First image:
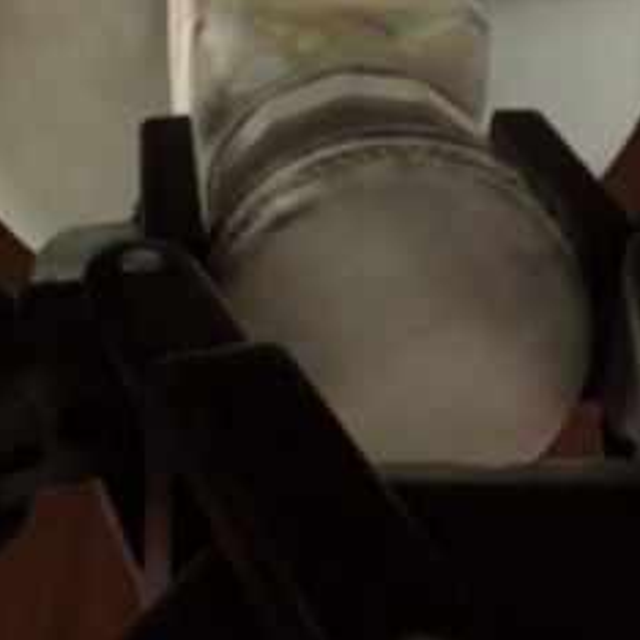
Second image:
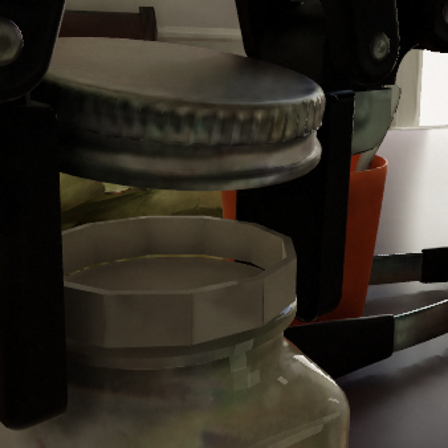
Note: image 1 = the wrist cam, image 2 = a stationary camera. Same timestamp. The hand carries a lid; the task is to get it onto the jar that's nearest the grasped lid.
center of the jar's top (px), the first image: x=359, y=230
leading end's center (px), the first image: x=381, y=308
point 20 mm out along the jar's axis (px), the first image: x=389, y=325
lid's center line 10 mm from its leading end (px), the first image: x=398, y=348
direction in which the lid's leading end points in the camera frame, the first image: [0.01, -0.25, 0.97]
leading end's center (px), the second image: x=164, y=136
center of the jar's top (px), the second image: x=165, y=247
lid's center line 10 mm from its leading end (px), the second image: x=171, y=66
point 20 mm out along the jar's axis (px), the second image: x=164, y=109
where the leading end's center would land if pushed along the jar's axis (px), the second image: x=165, y=246
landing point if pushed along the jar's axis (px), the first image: x=357, y=233
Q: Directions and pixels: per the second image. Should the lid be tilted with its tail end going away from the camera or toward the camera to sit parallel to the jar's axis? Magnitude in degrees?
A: 8.8° away
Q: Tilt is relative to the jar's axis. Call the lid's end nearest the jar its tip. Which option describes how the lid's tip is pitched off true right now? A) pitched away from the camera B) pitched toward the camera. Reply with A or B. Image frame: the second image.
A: A
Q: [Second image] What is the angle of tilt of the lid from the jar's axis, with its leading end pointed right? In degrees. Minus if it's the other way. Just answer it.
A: -5.9
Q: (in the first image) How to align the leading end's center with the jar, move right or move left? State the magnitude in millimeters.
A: 0 mm
